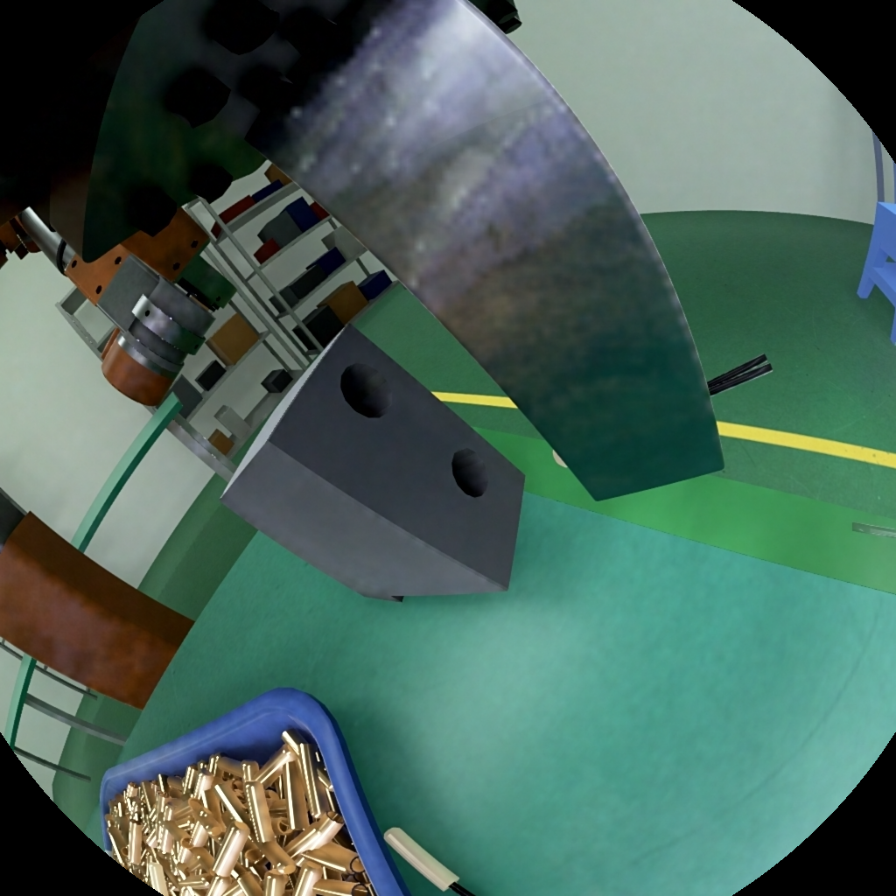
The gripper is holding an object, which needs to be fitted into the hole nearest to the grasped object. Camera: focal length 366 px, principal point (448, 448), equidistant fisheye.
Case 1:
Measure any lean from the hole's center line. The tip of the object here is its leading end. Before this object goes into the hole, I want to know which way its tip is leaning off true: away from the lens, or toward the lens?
Away from the lens

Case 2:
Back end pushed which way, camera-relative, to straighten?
Away from the camera.

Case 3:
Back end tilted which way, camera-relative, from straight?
Toward the camera.

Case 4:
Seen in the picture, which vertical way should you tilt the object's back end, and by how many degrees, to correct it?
Down, 3°

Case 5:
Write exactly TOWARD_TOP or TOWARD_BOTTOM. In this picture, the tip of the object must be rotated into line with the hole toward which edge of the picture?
TOWARD_TOP

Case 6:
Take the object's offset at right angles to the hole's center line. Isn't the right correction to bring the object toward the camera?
Yes

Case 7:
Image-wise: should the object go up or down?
Up

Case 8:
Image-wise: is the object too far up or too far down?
Too far down

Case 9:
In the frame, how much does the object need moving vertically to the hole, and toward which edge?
3.1 mm, toward the top edge
